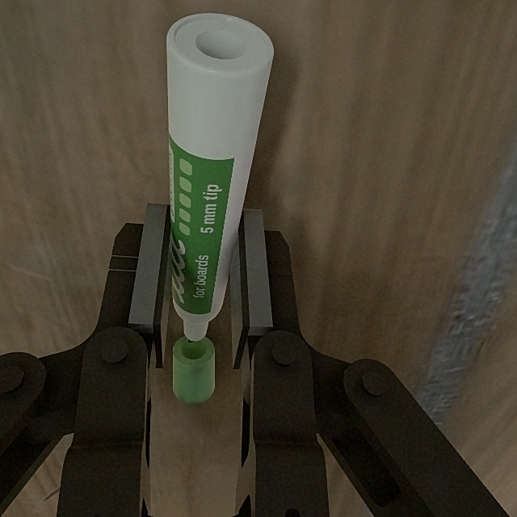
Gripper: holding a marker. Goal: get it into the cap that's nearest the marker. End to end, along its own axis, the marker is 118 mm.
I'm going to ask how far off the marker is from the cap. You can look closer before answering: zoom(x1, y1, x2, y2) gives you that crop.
zoom(140, 260, 250, 370)
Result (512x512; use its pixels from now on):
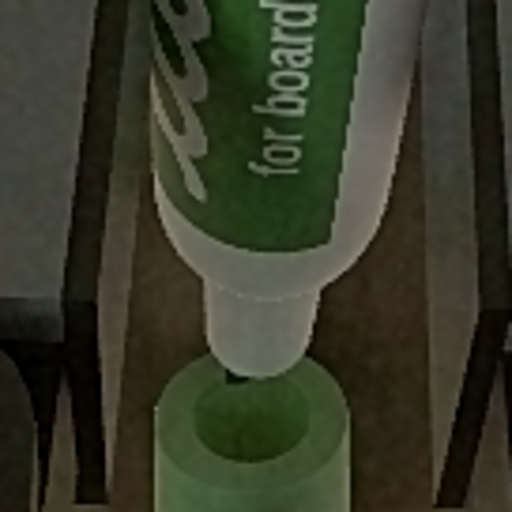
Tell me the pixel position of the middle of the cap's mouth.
(251, 415)
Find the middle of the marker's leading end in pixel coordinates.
(244, 375)
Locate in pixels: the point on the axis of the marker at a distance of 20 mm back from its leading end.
(254, 256)
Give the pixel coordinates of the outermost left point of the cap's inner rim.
(191, 417)
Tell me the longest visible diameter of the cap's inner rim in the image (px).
119
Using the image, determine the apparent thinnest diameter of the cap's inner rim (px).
90
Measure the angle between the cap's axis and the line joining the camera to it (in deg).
40
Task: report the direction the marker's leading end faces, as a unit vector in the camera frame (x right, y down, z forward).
[-0.15, 0.57, 0.81]
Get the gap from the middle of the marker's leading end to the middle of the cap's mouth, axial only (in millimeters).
4.7
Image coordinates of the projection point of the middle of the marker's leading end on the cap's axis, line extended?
(251, 376)
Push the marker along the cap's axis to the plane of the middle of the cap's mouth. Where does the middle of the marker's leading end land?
(245, 414)
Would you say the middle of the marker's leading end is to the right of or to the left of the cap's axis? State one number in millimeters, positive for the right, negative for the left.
-0.5
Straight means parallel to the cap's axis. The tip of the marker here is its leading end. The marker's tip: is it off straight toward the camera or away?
Away, by 16°.
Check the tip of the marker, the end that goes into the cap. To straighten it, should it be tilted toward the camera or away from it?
Toward the camera
